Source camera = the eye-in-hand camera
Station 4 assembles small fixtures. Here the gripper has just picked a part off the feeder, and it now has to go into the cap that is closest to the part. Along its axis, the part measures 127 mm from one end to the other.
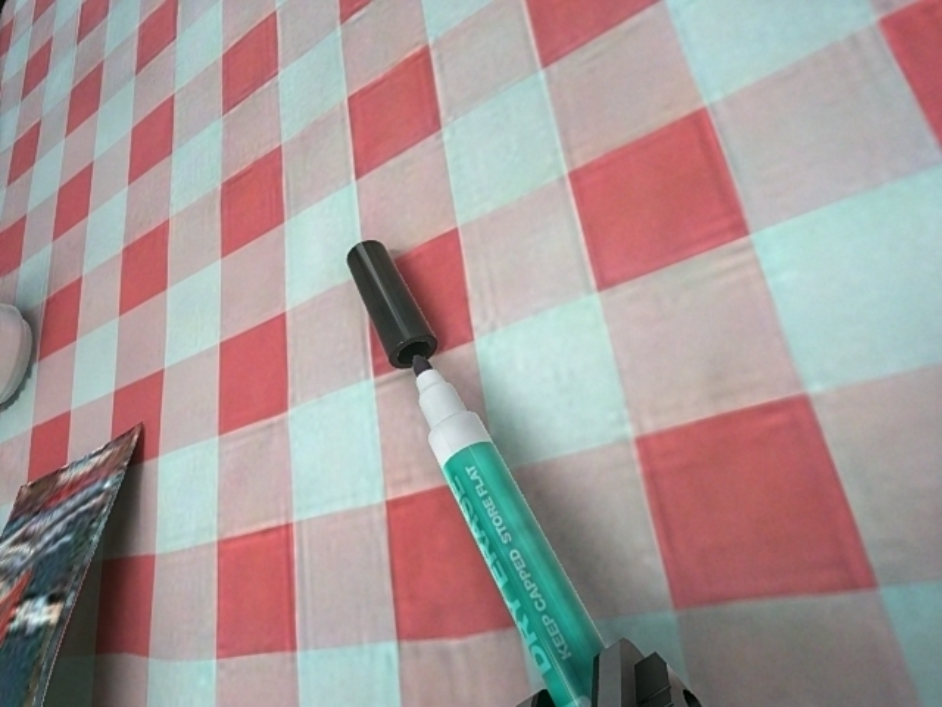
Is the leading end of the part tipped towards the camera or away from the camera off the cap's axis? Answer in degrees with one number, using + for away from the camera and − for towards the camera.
4.1
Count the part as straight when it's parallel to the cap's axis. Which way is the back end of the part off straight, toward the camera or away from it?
Toward the camera, by 4.1°.
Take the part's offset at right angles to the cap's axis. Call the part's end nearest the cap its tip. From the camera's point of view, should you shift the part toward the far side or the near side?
The far side
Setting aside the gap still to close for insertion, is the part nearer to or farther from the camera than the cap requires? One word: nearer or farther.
nearer
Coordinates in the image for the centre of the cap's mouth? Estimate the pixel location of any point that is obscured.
(414, 353)
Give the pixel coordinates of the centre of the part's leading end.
(415, 355)
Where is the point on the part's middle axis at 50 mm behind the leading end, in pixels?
(493, 505)
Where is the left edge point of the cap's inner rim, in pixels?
(397, 360)
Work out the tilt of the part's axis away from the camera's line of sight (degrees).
54.7°
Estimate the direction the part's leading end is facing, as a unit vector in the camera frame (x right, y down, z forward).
[-0.43, -0.72, 0.54]
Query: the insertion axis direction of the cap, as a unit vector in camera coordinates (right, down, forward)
[-0.42, -0.77, 0.48]
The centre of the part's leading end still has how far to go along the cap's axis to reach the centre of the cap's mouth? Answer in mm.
7.2 mm
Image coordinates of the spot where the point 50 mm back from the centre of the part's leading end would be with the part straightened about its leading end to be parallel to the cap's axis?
(492, 511)
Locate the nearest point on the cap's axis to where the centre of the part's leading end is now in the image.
(423, 371)
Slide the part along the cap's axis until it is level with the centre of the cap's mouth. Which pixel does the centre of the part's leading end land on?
(406, 337)
